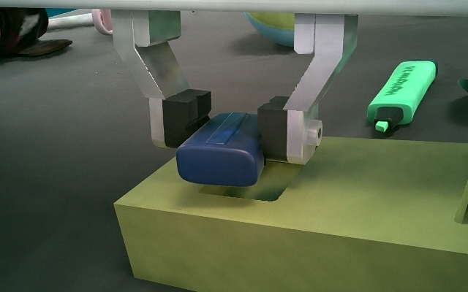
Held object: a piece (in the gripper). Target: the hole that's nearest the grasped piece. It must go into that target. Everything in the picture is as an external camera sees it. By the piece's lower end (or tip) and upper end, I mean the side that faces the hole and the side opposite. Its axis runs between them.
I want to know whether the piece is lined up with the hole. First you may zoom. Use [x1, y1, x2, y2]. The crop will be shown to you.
[90, 12, 370, 292]
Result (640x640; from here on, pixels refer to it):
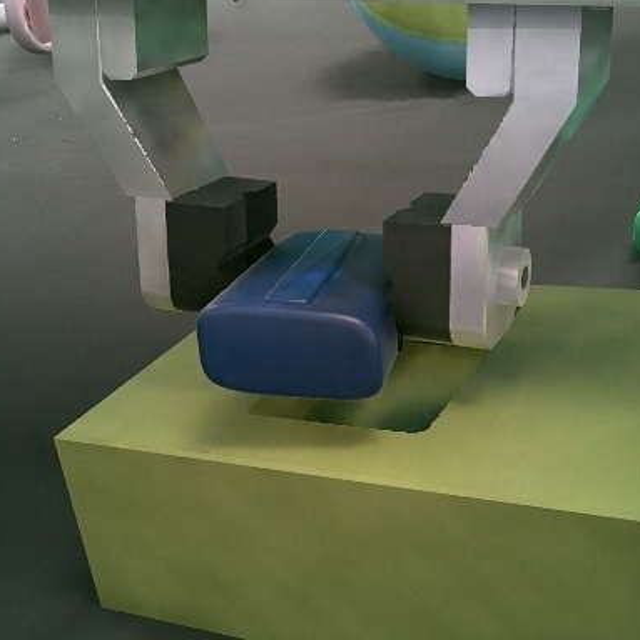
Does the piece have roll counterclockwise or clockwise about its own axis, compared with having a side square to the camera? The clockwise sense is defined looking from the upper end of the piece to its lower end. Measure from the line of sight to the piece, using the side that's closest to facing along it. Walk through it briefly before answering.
Across its lower end, its midline runs from (248, 341) to (401, 352)
Square to the camera, that would run from (245, 349) to (402, 345)
So it's rolled about 14° clockwise
Answer: Clockwise
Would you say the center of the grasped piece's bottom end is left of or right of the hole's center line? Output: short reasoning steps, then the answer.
Lower end at (324, 347), hole at (394, 357)
Gap along the axis ≈ 6.7 mm
Pushed straight in, it lands at (331, 388)
Its miss has a component of 67.2 px left
Scale that way ≈ 6.66 px/mm
Offset = 67.2 / 6.66 = 10.1 mm
Answer: Left
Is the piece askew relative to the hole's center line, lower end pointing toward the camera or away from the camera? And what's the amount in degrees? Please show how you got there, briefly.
If it were straight, the piece would be seen about 66° from end-on
It's seen about 67° from end-on
Its upper end leans 67 - 66 = 1° away from the camera, so its lower end points toward the camera
Answer: 1° toward
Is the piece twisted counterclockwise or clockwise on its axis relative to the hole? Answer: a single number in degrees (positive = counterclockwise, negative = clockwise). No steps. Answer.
15
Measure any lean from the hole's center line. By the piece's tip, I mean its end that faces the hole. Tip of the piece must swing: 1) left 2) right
2
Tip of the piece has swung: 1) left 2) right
1
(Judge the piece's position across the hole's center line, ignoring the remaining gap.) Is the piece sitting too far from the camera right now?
No
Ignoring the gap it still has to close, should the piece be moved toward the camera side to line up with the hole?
No
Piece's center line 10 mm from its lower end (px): (322, 282)
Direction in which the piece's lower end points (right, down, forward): [0.02, 0.93, 0.36]
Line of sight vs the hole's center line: 65°
